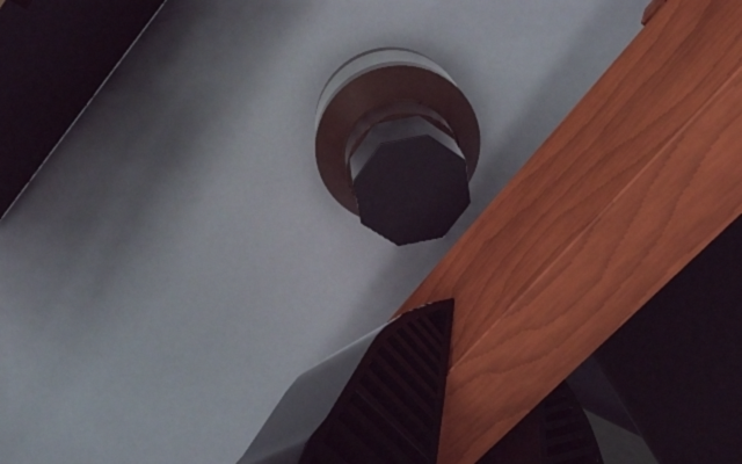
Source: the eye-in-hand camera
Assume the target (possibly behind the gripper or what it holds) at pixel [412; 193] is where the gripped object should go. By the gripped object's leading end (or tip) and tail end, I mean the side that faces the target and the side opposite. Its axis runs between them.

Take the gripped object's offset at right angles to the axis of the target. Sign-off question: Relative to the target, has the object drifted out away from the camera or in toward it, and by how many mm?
Out away from the camera, 6 mm
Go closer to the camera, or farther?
Closer.
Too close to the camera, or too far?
Too far.
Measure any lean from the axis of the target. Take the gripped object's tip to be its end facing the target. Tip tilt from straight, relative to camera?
9.7° toward the camera.
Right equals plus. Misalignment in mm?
-4 mm
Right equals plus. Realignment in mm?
4 mm
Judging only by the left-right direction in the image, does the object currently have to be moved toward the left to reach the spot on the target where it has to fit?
No
